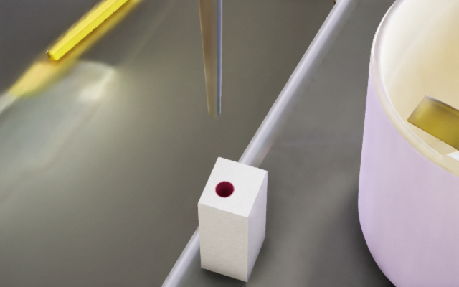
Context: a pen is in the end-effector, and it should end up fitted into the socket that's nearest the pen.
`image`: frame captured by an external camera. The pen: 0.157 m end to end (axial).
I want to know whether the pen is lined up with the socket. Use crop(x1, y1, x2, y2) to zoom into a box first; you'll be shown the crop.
crop(100, 20, 300, 220)
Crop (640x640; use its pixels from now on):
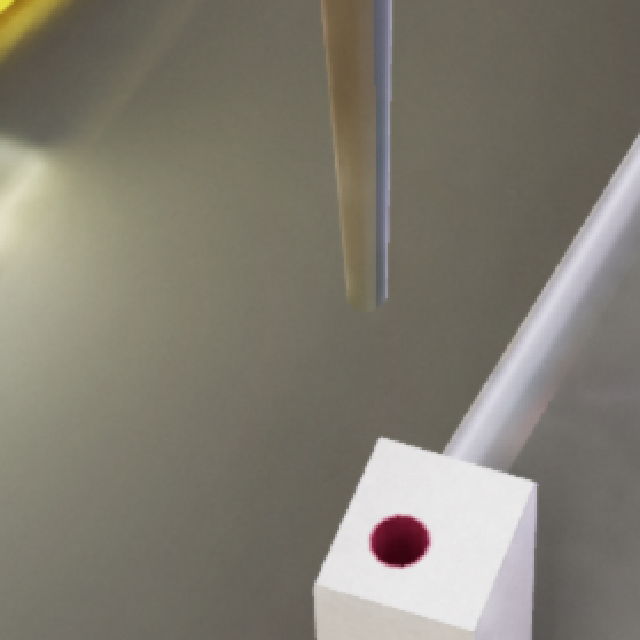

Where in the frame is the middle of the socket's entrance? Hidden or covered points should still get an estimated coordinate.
[399, 541]

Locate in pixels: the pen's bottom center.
[367, 301]

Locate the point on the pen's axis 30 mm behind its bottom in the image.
[359, 99]

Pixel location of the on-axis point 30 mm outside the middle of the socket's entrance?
[396, 370]

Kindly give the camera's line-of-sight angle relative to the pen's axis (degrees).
37.3 deg

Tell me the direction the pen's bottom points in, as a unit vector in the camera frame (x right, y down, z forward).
[0.01, 0.58, 0.81]

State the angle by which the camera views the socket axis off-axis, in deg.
33.2 deg

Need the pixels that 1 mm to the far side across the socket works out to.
8.1

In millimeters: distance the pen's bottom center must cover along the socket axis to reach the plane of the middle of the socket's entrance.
34 mm

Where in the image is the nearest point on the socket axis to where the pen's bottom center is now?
[396, 349]

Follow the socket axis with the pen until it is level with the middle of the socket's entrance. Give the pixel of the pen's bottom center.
[372, 495]

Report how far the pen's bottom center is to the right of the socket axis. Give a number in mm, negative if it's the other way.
-3

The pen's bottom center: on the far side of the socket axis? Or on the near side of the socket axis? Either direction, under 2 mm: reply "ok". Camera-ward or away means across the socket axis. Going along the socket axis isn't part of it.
Far side

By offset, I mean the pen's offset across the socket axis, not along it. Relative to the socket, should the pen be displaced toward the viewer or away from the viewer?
Toward the viewer

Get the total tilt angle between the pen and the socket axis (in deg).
0.4 deg

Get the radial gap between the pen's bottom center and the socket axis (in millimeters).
6 mm
